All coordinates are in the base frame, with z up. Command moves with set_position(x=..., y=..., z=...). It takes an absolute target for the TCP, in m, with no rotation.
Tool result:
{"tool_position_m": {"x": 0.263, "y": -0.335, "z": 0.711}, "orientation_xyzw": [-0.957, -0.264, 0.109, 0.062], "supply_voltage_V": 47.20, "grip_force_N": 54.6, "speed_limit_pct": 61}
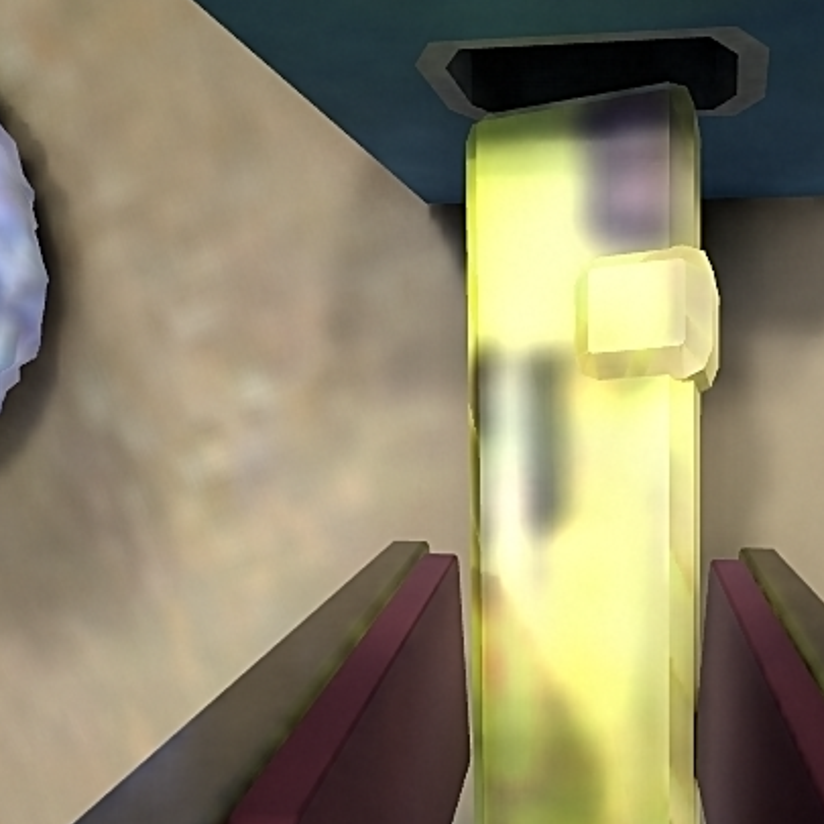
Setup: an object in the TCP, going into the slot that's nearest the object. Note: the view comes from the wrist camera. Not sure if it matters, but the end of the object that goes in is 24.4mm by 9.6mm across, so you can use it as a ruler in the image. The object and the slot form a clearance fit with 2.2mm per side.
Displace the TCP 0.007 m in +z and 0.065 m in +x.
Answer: set_position(x=0.328, y=-0.335, z=0.718)
